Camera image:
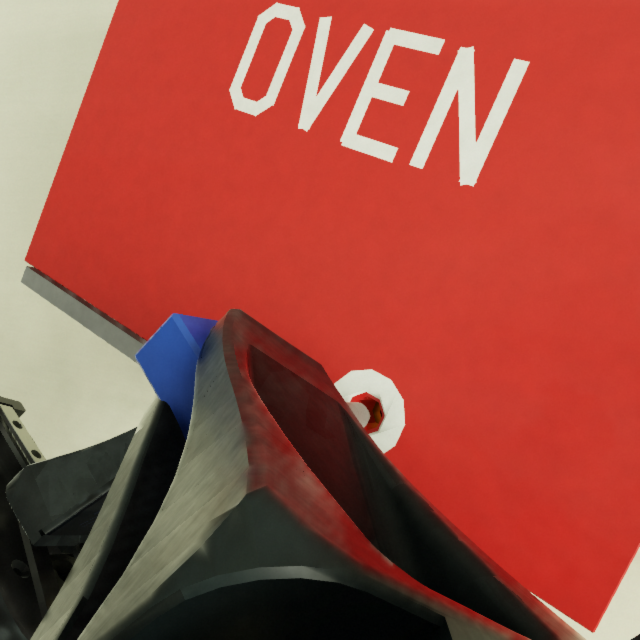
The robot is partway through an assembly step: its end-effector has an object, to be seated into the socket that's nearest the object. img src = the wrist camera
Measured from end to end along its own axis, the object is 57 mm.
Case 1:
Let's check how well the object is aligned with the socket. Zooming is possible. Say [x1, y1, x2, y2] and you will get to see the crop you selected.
[320, 360, 420, 460]
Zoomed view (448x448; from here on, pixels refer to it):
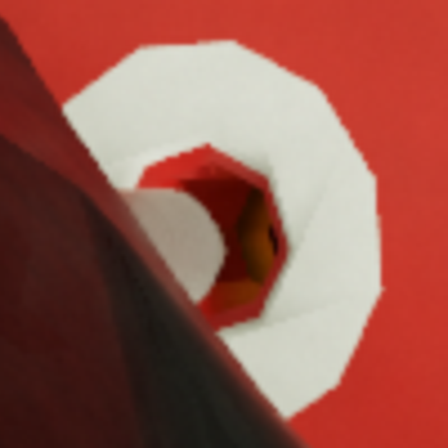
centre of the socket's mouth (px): (196, 240)
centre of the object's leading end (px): (207, 249)
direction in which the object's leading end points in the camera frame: [0.48, 0.11, 0.87]
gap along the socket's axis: 2.1 mm
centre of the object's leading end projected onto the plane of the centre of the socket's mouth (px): (224, 247)

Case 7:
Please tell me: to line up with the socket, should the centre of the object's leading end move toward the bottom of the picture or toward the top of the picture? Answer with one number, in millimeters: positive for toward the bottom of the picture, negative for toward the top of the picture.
-0.5

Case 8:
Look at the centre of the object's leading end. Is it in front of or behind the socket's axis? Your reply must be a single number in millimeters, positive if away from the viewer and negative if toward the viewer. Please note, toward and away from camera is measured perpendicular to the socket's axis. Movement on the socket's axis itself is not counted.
-1.6
